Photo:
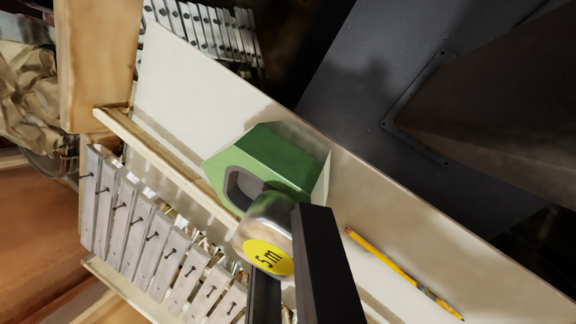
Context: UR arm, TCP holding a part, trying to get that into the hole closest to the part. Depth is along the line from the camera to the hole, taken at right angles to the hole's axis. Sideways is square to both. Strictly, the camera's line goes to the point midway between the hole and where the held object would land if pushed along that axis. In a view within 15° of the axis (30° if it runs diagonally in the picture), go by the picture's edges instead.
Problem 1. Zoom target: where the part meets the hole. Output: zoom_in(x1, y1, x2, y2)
zoom_in(180, 20, 470, 310)
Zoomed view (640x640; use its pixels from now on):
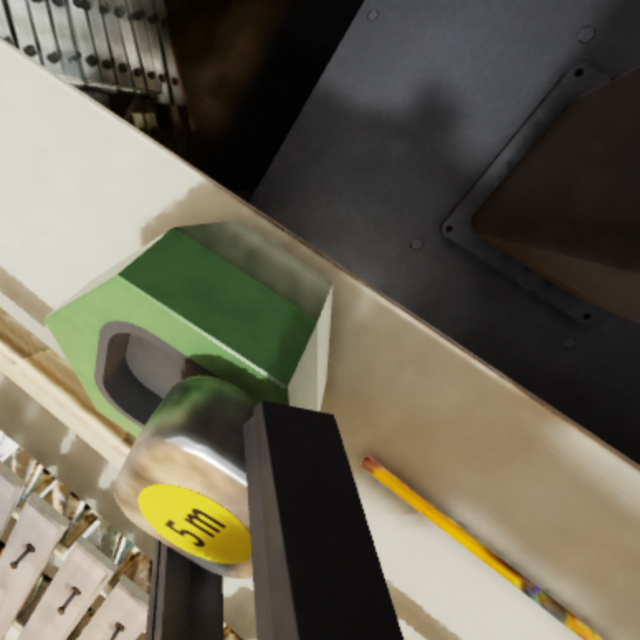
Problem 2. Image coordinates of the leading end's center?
(230, 447)
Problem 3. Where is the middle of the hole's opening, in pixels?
(165, 402)
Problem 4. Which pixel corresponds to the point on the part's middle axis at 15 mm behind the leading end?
(214, 485)
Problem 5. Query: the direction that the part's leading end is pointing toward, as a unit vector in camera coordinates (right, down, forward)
[0.33, -0.52, 0.79]
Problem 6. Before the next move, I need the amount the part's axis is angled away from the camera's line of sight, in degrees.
56
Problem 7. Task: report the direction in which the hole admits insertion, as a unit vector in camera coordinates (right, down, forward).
[0.43, -0.61, 0.67]
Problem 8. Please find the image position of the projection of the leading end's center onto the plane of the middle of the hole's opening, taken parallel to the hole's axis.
(241, 426)
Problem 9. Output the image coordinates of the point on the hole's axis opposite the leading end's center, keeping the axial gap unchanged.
(153, 420)
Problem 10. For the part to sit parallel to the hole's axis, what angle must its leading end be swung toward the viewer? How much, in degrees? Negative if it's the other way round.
10
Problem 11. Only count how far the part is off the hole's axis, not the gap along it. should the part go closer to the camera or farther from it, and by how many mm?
farther from the camera, 18 mm
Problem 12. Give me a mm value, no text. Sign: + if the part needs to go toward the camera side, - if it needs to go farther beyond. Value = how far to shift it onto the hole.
-18
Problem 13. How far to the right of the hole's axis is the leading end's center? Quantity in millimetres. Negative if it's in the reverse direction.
29
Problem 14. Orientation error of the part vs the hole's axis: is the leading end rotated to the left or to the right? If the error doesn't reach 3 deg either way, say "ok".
ok
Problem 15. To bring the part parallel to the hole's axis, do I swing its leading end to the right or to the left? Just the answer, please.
right
